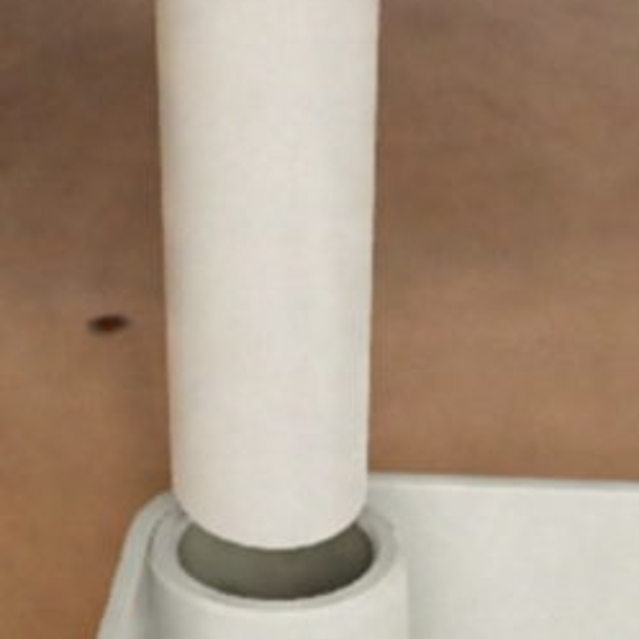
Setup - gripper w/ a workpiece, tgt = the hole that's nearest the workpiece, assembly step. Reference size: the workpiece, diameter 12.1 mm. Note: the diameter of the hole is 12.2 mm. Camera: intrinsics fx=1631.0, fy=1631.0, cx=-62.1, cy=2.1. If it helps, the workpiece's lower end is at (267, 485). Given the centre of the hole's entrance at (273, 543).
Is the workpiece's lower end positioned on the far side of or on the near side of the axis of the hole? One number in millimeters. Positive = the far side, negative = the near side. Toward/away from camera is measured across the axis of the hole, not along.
0.5
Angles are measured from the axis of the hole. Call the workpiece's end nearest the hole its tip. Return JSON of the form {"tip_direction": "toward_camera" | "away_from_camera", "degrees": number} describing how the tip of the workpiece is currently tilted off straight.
{"tip_direction": "away_from_camera", "degrees": 11}
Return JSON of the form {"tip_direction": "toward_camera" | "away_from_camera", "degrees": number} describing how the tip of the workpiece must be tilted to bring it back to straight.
{"tip_direction": "toward_camera", "degrees": 11}
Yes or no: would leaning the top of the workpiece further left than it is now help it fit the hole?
yes
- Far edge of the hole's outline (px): (270, 493)
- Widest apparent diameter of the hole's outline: 195 px
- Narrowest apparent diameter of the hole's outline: 102 px
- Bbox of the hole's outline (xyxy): [177, 494, 372, 597]
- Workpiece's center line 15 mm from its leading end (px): (267, 287)
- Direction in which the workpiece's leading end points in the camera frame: [0.08, 0.91, 0.40]
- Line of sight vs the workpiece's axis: 50°
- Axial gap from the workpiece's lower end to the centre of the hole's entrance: 3.8 mm
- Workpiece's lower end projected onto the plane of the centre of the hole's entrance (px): (271, 538)
